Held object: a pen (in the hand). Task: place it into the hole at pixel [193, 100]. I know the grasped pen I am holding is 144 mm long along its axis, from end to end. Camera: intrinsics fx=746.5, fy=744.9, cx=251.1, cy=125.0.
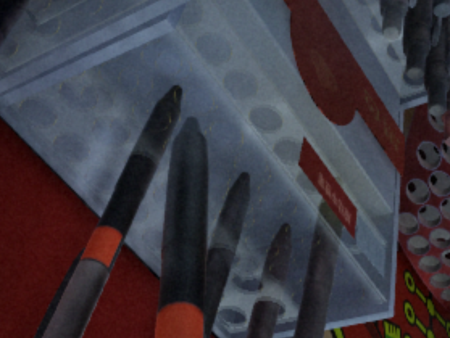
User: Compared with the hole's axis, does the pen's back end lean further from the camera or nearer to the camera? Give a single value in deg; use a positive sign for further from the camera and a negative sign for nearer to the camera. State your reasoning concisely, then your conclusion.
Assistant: Leading end at [191, 120]
50 mm back along its center line: [185, 233]
If it were straight, that would be at [145, 251]
The difference has a component of 24.9 px nearer to the camera
At about 2.58 px/mm, that's 24.9 / 2.58 = 9.7 mm
Its back end leans asin(9.7 / 50) = 11° that way, so its leading end points further from the camera
Answer: -11
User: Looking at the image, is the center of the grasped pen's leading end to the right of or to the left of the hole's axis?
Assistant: Right
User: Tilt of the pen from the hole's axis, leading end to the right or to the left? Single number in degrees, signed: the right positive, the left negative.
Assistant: -9
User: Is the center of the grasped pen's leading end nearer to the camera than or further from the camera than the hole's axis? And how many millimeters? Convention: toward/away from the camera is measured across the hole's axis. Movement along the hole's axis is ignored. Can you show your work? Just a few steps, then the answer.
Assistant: Leading end at [191, 120], hole at [193, 100]
Gap along the axis ≈ 15.5 mm
Pushed straight in, it lands at [202, 87]
Its miss has a component of 15.4 px nearer to the camera
Scale that way ≈ 2.42 px/mm
Offset = 15.4 / 2.42 = 6.4 mm
Answer: Nearer, 6.4 mm
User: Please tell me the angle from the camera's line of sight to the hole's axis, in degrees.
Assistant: 42°
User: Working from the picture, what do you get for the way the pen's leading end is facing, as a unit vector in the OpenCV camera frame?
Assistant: [-0.04, -0.55, 0.84]
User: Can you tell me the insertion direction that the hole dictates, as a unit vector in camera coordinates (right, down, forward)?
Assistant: [0.17, -0.65, 0.74]
